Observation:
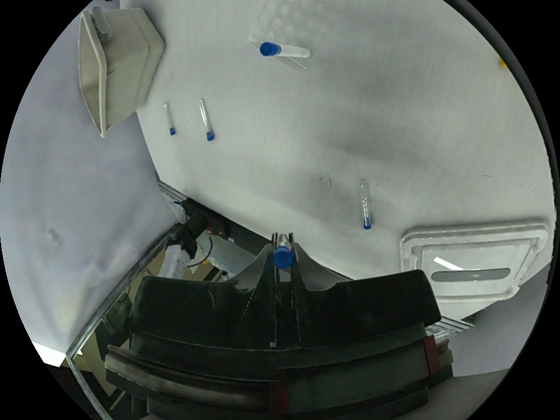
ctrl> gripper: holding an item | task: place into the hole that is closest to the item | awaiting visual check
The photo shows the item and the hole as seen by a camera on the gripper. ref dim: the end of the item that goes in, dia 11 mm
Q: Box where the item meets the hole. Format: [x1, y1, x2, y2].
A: [240, 200, 340, 300]
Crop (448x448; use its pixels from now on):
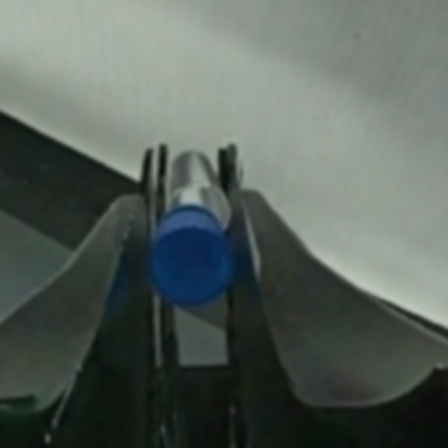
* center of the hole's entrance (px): (198, 213)
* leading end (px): (189, 232)

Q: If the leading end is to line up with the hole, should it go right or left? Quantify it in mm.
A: right, 2.1 mm

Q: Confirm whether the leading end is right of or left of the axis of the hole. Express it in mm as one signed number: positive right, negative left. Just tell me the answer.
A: -2.1
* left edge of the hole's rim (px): (168, 213)

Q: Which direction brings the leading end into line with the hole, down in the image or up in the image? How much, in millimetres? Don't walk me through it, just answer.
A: down, 0.3 mm

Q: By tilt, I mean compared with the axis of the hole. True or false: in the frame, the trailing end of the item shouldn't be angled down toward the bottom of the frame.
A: True

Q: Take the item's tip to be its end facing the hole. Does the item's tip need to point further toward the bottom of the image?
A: Yes
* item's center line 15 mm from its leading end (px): (190, 263)
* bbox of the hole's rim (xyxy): [168, 184, 227, 241]
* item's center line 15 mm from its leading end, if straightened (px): (190, 250)
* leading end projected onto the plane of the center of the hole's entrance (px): (187, 211)

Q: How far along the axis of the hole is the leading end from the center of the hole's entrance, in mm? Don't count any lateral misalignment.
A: Unclear when looking along the axis: roughly 13 to 31 mm. A side view would settle it.
